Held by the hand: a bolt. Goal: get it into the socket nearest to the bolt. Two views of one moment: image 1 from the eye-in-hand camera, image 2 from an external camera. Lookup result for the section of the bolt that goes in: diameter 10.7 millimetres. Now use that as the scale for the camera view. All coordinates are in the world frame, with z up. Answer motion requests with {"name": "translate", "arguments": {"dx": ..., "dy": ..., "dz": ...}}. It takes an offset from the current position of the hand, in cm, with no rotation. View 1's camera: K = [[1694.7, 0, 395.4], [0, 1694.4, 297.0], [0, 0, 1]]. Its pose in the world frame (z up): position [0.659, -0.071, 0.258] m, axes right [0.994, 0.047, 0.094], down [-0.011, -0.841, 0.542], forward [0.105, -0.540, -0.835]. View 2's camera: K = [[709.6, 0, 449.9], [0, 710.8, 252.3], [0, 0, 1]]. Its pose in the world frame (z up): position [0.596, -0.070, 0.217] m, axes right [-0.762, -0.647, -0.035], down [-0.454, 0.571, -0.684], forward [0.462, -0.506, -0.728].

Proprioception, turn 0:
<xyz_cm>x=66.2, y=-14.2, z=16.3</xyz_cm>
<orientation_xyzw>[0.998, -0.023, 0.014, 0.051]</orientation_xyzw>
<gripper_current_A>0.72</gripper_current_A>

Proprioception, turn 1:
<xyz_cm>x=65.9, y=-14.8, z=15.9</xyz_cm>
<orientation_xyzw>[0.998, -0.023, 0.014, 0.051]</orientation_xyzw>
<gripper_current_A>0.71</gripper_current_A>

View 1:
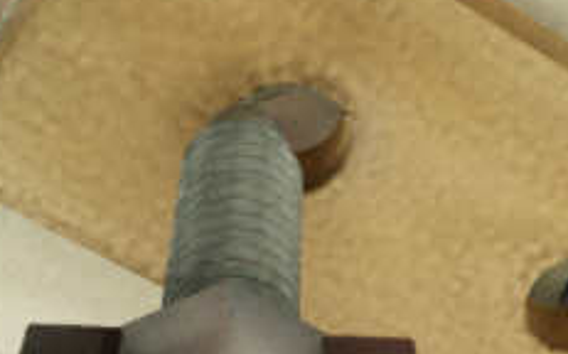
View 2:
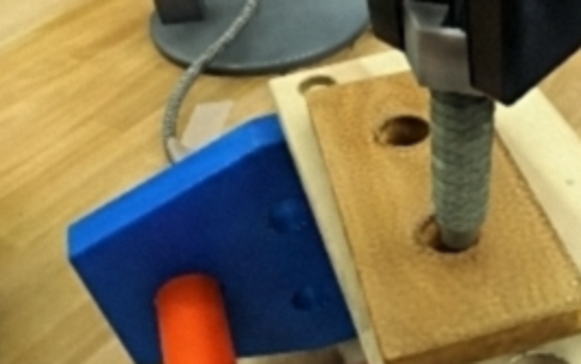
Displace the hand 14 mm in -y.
{"name": "translate", "arguments": {"dx": 0.0, "dy": -1.4, "dz": 0.0}}
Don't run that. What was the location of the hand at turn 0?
x=66.2, y=-14.2, z=16.3
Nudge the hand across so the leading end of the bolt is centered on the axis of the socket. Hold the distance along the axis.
{"name": "translate", "arguments": {"dx": 0.4, "dy": -0.2, "dz": 0.0}}
